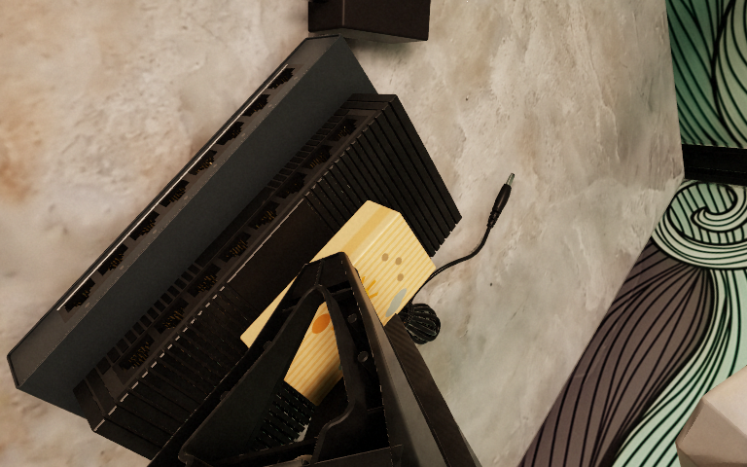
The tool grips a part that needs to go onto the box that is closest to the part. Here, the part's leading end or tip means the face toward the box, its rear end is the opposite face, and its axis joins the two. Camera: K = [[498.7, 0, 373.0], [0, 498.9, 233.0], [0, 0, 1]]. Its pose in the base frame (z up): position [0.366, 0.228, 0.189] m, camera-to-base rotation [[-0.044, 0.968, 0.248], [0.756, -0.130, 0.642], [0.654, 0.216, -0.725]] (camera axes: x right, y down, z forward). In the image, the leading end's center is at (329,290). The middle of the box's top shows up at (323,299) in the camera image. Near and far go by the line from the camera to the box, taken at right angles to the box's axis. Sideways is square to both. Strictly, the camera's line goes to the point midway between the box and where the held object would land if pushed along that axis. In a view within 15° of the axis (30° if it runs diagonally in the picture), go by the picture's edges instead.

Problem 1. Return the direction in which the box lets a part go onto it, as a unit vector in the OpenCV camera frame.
[-0.65, -0.22, 0.73]
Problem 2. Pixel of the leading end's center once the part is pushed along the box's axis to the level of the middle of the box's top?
(310,280)
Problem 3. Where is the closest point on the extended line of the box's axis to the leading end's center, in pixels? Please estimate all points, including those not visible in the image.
(342,309)
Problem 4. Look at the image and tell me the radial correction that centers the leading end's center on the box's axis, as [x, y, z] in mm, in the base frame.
[7.9, 5.4, 0.0]
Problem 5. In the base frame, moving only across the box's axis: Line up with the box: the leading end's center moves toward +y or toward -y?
+y
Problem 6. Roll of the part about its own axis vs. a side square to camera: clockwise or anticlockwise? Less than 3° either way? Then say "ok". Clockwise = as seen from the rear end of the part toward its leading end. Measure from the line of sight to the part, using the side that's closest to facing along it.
Clockwise
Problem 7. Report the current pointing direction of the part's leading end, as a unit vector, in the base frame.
[-0.06, 0.07, -1.00]
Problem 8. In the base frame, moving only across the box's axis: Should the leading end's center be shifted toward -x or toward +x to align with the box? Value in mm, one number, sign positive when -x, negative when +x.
-8
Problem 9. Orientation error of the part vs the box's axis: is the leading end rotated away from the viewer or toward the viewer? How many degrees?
Away, 1°
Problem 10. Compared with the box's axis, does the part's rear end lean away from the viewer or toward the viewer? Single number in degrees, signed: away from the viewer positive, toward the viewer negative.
-1
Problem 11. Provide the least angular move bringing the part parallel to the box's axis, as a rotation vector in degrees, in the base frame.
[-4, -4, 0]
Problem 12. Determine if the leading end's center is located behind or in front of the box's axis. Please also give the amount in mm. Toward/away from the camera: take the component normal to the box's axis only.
In front, 9 mm
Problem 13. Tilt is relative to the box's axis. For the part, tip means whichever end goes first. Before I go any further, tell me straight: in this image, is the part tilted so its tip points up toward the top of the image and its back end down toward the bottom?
Yes
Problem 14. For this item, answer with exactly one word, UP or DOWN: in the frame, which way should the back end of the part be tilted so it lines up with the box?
UP
